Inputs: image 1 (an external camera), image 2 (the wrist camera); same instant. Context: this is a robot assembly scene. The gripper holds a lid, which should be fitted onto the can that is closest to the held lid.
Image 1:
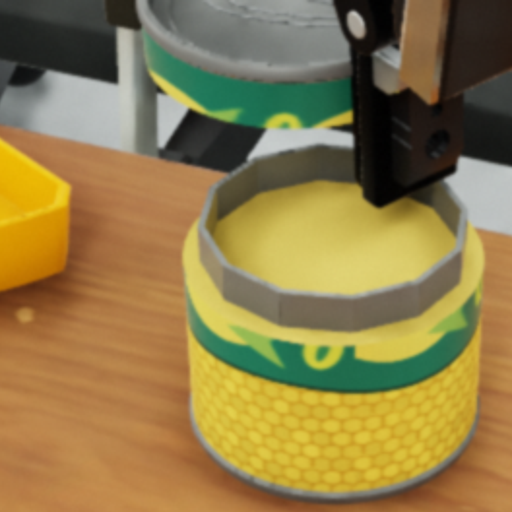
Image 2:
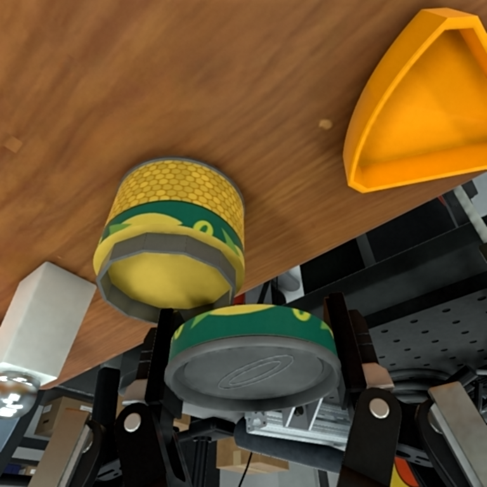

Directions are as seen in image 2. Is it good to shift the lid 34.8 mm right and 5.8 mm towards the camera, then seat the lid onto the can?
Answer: No. That move goes the wrong way. Move the lid 34.8 mm left and 5.8 mm towards the camera. Then push it straight on.
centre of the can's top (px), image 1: [334, 217]
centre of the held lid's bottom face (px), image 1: [295, 47]
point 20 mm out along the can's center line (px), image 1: [333, 134]
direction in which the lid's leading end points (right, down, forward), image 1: [-0.04, 0.72, 0.69]
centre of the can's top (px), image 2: [168, 293]
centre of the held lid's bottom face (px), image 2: [252, 348]
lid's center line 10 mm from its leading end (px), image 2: [253, 373]
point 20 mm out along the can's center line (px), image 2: [160, 339]
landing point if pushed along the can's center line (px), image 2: [250, 305]
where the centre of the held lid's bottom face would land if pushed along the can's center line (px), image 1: [296, 126]
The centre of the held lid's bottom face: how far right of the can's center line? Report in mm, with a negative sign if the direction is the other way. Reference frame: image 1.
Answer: -7.6
